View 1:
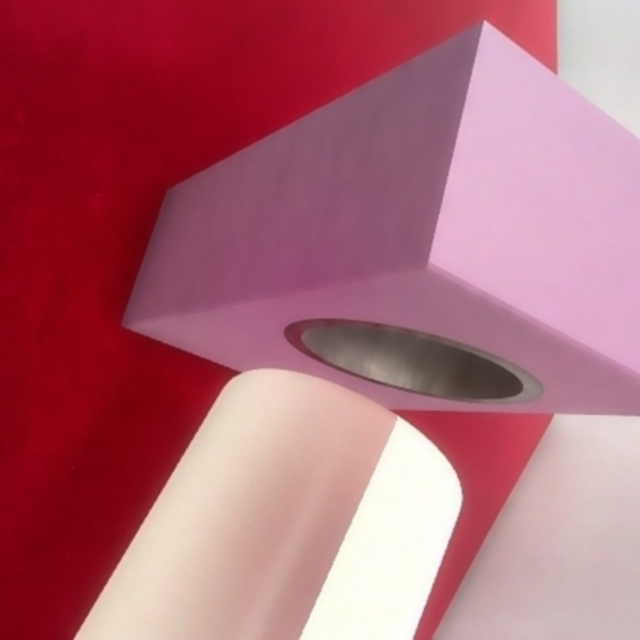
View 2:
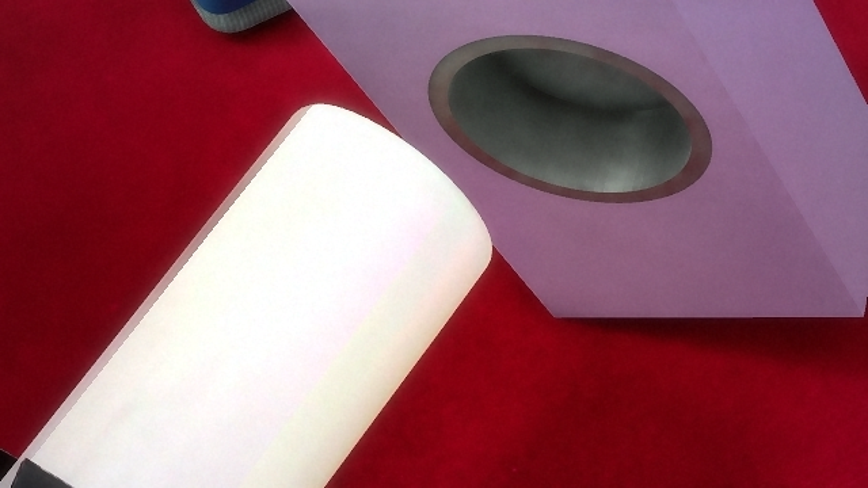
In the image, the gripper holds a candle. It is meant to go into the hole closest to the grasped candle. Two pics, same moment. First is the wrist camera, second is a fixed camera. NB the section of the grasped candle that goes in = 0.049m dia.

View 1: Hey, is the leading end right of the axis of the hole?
no

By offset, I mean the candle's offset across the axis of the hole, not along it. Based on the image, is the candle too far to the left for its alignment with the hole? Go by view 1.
Yes

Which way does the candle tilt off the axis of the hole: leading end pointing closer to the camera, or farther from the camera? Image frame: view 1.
farther

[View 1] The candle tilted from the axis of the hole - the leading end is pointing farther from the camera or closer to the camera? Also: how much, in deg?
farther, 16°

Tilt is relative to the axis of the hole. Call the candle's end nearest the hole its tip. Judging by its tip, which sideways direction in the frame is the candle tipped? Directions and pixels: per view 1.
Right

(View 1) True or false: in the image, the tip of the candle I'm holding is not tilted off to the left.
True

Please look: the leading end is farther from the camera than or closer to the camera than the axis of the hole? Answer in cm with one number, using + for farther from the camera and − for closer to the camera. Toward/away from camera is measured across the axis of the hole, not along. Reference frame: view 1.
-2.83
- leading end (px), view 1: (340, 445)
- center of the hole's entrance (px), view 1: (409, 365)
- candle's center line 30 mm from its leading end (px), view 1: (267, 596)
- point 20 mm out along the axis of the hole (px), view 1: (389, 451)
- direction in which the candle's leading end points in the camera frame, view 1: [0.43, -0.74, 0.51]
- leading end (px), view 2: (395, 184)
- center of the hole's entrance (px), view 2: (568, 123)
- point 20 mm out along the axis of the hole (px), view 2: (545, 206)
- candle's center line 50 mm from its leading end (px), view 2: (245, 379)
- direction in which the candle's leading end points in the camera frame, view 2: [0.56, -0.75, 0.34]
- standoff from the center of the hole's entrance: 2.46 cm
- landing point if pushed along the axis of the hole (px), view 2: (427, 84)
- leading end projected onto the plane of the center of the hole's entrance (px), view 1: (371, 321)
